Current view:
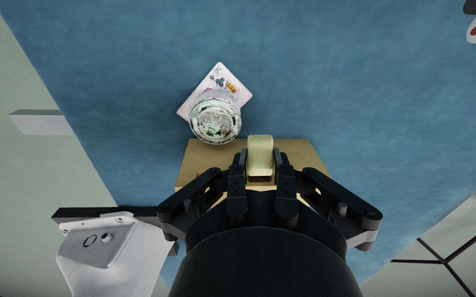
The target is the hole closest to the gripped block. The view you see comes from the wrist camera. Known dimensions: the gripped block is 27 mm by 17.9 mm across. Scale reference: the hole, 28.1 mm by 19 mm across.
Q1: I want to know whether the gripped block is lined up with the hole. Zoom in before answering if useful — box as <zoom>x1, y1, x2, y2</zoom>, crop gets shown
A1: <zoom>200, 110, 300, 210</zoom>
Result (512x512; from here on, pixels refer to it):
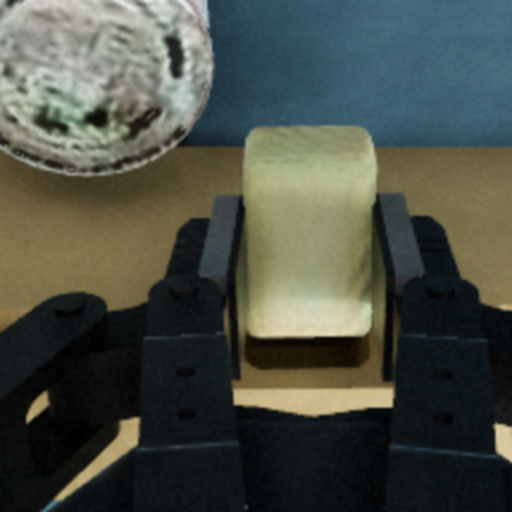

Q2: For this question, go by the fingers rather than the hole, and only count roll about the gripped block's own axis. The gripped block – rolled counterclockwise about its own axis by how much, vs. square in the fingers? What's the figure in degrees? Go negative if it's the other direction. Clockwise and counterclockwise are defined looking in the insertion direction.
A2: 1

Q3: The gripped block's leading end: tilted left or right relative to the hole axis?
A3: right

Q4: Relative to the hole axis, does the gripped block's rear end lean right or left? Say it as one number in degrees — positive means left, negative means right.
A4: 8

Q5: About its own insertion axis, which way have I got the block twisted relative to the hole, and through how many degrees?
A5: Clockwise, through 7 degrees.

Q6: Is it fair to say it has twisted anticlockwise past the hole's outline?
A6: No

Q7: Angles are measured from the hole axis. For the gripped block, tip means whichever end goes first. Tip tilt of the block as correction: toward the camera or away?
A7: As correction, the tip should be tilted 14° away from the camera.

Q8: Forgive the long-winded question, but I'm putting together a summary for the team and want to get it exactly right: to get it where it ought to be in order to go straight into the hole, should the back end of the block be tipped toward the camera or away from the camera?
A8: Toward

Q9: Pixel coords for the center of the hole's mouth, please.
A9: (306, 336)

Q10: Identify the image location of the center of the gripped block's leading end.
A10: (309, 324)

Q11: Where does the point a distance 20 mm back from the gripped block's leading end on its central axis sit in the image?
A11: (308, 240)

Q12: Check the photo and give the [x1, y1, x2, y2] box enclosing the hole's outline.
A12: [242, 305, 369, 369]

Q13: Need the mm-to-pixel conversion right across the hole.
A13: 4.6

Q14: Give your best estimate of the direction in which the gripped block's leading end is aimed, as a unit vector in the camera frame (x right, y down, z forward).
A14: [0.05, 0.92, 0.38]

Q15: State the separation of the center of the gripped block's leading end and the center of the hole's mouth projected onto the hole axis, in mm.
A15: 4

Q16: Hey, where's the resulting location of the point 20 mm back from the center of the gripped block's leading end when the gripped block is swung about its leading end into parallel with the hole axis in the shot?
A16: (319, 254)

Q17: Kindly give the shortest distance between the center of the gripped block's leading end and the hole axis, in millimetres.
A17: 0
